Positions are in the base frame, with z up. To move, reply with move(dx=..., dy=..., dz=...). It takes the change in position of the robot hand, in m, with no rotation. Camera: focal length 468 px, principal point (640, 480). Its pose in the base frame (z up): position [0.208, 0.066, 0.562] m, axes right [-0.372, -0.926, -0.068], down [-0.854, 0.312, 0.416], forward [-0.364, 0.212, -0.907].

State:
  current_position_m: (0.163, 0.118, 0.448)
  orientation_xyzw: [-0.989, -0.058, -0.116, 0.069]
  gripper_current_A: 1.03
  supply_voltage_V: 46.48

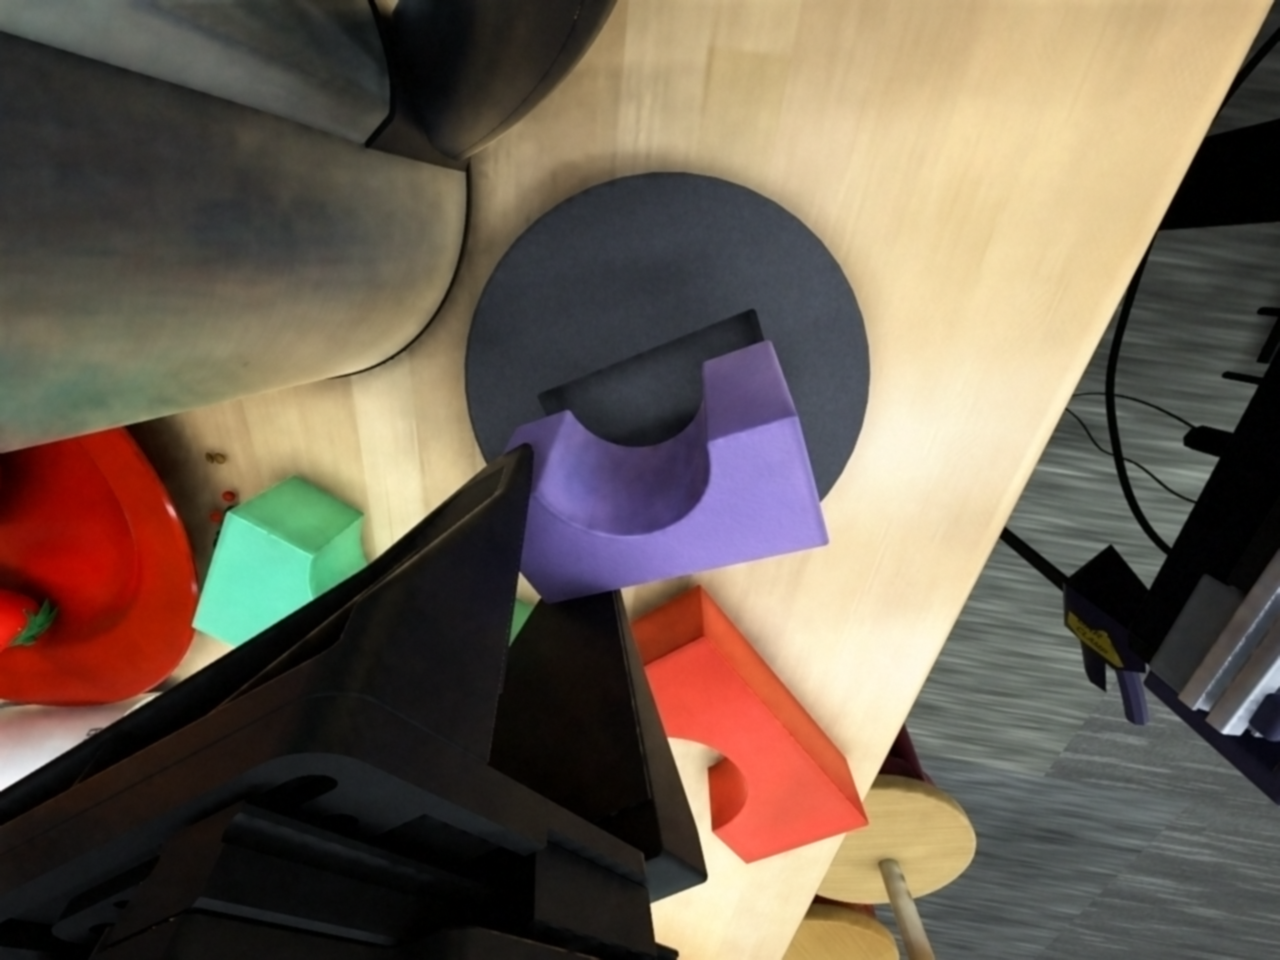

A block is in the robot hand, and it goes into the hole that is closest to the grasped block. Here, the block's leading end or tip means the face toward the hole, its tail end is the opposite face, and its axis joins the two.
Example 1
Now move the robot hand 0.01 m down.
move(dx=0.000, dy=0.000, dz=-0.010)

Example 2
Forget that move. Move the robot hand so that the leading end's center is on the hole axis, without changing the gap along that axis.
move(dx=0.000, dy=-0.001, dz=0.000)

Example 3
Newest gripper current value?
1.03 A
